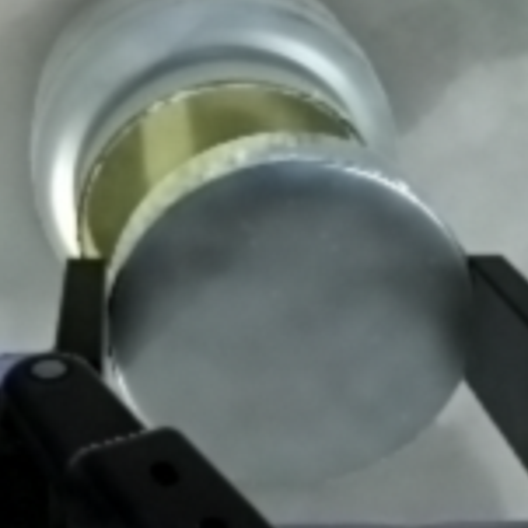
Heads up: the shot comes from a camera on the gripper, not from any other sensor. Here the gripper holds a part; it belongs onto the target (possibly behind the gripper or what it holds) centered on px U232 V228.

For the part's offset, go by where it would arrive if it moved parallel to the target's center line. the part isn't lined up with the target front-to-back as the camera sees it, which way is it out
back, away from the camera

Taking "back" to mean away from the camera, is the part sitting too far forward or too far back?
too far back

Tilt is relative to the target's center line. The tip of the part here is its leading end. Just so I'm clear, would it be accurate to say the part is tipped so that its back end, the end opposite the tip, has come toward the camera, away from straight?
Yes

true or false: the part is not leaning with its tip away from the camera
false

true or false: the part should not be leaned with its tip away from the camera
true

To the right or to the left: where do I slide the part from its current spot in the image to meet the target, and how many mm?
To the left, 4.9 mm

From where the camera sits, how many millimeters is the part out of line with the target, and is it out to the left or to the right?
4.9 mm, to the right

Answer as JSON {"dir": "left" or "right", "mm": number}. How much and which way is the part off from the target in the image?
{"dir": "right", "mm": 4.9}
